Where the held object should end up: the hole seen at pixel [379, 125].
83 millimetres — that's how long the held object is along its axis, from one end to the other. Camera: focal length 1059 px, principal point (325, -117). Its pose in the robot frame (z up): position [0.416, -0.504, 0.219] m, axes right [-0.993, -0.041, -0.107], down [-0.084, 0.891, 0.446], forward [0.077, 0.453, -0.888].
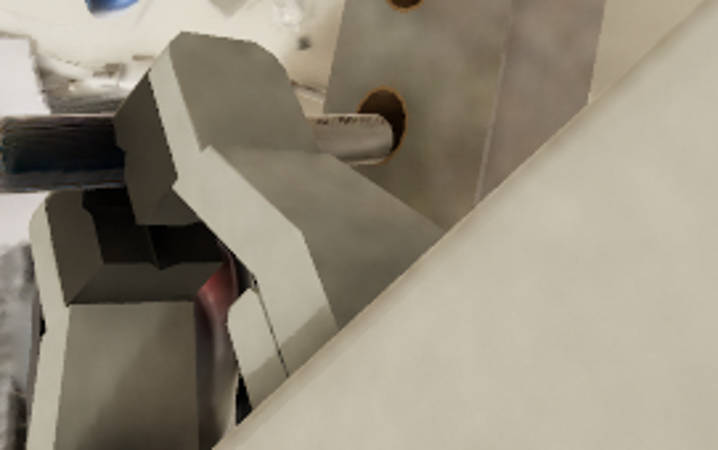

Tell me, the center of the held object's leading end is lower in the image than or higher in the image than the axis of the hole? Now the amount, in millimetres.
Lower, 2.1 mm
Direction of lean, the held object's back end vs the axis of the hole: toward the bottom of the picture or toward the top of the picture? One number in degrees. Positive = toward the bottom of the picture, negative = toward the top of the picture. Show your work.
Leading end at (379, 138)
50 mm back along its center line: (116, 153)
If it were straight, that would be at (102, 109)
The difference has a component of 41.7 px toward the bottom of the picture
At about 8.02 px/mm, that's 41.7 / 8.02 = 5.2 mm
Its back end leans asin(5.2 / 50) = 6° that way, so its leading end points toward the top of the picture
=> 6
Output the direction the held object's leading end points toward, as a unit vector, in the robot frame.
[-0.65, 0.40, -0.64]
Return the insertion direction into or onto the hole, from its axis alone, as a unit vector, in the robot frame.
[-0.72, 0.45, -0.53]
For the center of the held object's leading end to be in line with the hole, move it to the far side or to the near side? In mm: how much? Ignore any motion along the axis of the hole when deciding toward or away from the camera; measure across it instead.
Far side, 12.4 mm
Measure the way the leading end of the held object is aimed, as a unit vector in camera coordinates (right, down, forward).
[0.70, 0.13, 0.70]
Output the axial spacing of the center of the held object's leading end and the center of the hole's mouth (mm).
11.4 mm
